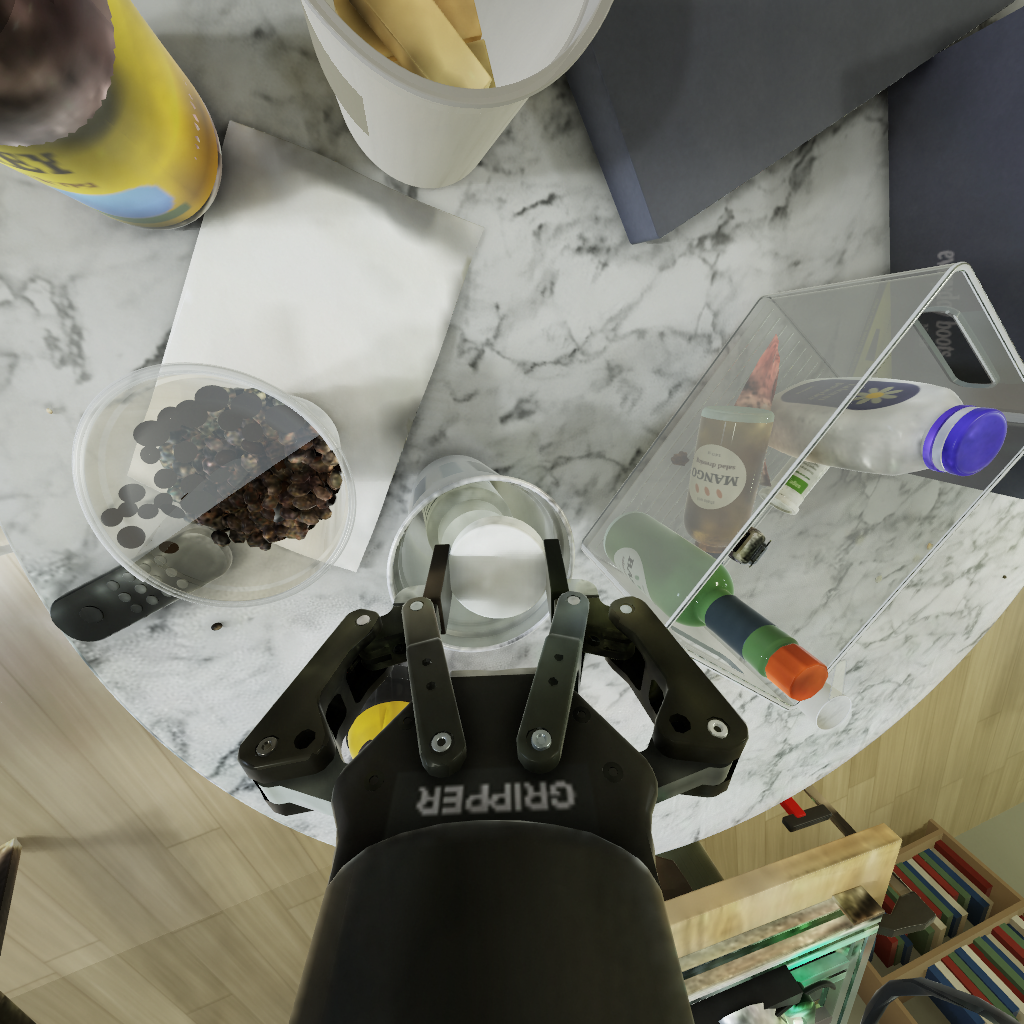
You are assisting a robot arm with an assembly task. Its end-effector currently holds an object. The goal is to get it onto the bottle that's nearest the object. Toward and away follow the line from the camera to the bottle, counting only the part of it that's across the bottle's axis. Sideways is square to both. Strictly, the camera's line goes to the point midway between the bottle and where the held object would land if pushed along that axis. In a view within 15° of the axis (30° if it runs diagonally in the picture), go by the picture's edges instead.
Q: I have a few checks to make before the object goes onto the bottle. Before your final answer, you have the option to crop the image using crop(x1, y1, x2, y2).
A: crop(430, 450, 610, 630)
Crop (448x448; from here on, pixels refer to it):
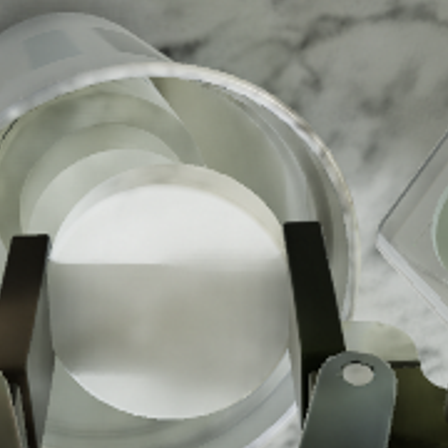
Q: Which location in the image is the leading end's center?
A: (171, 279)
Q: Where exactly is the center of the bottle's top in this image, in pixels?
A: (120, 235)
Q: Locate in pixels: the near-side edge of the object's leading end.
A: (124, 170)
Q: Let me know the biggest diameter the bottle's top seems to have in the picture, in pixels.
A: 185 px
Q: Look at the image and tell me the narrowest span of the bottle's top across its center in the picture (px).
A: 164 px
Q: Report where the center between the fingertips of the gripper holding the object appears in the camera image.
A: (170, 263)
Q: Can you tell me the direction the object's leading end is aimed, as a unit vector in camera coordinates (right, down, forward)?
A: [0.01, -0.29, 0.96]
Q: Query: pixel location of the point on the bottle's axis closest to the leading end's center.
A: (151, 305)
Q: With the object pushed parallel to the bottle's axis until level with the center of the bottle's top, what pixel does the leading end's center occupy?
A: (137, 212)
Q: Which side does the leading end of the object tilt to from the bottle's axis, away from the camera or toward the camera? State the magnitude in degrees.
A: Away, 9°
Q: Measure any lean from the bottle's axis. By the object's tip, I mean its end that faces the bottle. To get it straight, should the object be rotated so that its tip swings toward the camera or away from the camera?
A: Toward the camera
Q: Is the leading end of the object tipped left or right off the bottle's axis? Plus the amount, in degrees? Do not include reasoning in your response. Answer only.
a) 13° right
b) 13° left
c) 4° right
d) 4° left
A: a
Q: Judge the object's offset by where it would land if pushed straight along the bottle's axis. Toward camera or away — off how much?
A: 3.3 mm toward the camera.
